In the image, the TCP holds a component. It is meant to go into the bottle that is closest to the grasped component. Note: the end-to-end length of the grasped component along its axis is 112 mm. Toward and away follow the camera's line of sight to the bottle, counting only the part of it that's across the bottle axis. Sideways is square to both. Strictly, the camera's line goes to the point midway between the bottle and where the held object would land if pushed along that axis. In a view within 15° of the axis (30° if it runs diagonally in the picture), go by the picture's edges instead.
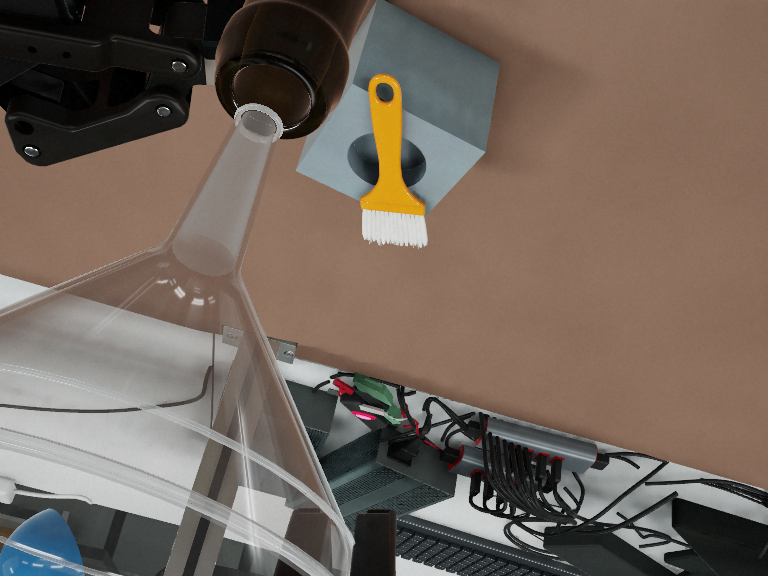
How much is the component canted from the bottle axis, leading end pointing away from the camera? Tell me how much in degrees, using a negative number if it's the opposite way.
1
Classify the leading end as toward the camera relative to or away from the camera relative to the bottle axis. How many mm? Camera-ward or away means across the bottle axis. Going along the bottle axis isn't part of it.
Away, 3.1 mm
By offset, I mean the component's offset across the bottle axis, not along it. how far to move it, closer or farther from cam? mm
closer, 3.1 mm
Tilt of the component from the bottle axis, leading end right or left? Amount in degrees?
Right, 2 degrees
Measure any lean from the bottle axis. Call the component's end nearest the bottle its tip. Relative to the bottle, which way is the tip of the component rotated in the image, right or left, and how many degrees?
Right, 2 degrees
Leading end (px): x=259, y=121
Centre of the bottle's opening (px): x=270, y=98
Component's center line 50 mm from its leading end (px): x=191, y=281
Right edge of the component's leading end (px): x=283, y=131
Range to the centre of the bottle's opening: 21.9 cm
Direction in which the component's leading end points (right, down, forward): [0.20, -0.79, 0.58]
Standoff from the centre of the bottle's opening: 5.5 mm
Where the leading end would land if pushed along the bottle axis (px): x=265, y=106
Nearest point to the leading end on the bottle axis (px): x=264, y=114
